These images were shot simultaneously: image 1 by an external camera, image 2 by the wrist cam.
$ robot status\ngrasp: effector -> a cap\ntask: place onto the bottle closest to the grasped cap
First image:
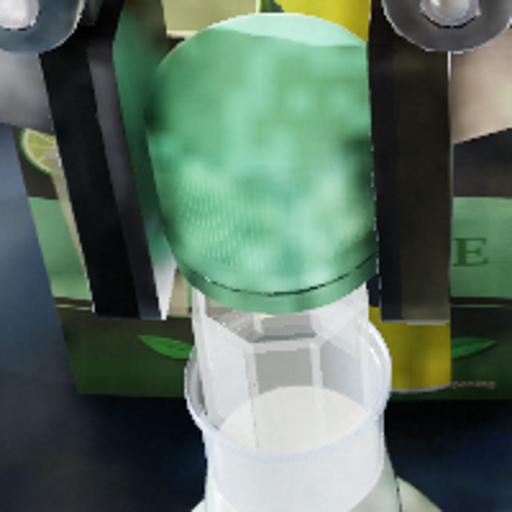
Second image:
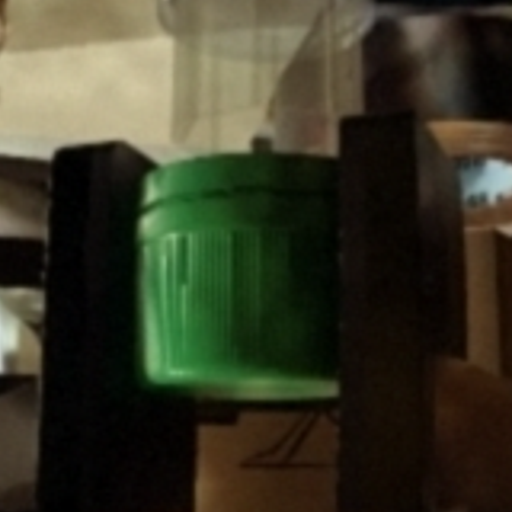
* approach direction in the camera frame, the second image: [0.03, -0.95, 0.30]
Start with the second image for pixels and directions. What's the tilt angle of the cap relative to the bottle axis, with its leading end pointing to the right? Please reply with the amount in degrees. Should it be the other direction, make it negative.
-1
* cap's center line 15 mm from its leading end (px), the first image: (271, 129)
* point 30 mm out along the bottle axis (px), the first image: (256, 74)
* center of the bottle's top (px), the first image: (279, 285)
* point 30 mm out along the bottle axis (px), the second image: (263, 421)
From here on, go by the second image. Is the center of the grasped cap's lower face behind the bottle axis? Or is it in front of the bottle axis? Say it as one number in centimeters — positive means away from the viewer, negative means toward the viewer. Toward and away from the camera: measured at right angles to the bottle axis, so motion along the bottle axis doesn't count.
-0.30
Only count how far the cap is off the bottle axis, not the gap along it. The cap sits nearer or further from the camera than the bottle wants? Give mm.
Nearer, 3.0 mm.
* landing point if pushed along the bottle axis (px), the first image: (287, 266)
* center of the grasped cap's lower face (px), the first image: (283, 227)
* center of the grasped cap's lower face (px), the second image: (261, 185)
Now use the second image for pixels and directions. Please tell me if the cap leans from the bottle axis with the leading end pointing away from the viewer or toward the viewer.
toward
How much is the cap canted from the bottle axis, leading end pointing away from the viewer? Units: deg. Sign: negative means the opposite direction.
-3
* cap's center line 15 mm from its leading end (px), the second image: (262, 330)
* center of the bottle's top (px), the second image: (266, 139)
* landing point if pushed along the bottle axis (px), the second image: (262, 129)
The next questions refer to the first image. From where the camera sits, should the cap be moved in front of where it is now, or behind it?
in front
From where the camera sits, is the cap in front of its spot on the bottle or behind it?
behind
